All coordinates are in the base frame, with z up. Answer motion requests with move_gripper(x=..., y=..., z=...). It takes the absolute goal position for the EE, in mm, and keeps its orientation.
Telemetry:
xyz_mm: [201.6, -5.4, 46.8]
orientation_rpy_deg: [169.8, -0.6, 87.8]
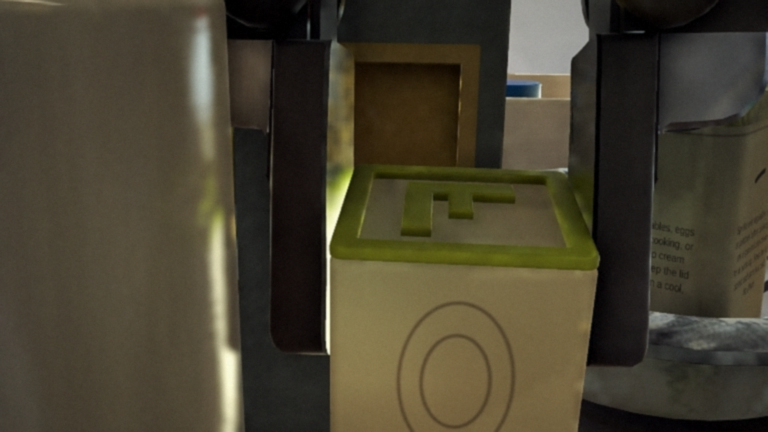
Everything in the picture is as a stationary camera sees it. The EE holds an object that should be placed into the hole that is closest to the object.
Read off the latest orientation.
[169.8, -0.6, 87.8]
